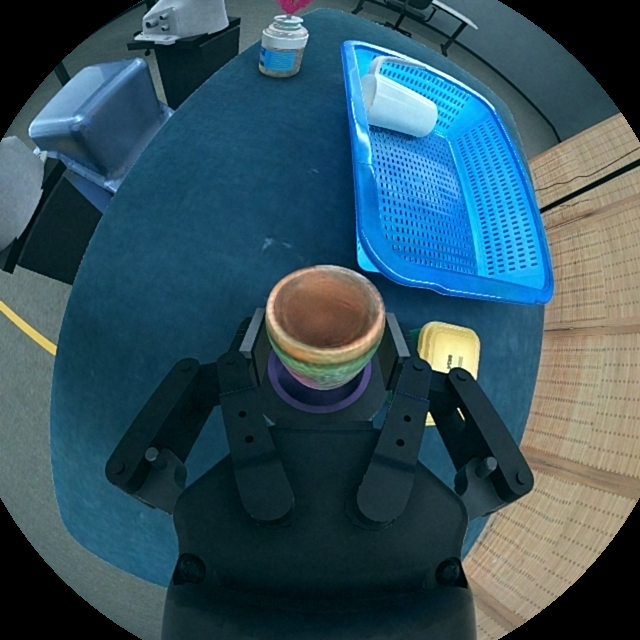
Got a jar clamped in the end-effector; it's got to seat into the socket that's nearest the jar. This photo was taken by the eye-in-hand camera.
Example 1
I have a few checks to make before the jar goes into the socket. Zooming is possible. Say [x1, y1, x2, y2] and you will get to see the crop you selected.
[240, 270, 400, 430]
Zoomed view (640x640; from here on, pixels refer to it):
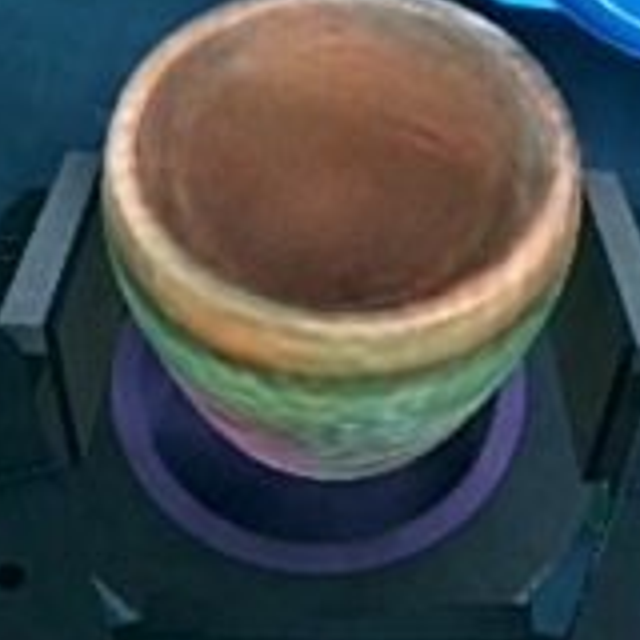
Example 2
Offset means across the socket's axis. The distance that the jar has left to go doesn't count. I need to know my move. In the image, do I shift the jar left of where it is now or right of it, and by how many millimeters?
Left of it, 2.4 mm
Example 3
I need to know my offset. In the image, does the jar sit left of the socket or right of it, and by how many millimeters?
Right of it, 2.4 mm
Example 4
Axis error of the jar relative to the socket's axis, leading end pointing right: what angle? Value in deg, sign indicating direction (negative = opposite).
1
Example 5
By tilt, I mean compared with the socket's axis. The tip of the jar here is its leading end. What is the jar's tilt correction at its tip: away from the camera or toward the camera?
The tip needs 2° away from the camera.
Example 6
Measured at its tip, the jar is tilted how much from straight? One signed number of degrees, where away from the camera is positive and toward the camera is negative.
-2°
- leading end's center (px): (334,352)
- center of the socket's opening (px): (318,370)
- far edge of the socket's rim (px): (327,222)
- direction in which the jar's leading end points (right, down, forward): [-0.01, 0.62, 0.78]
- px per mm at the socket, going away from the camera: 5.4
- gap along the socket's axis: 7.2 mm
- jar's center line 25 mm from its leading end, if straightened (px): (340,268)
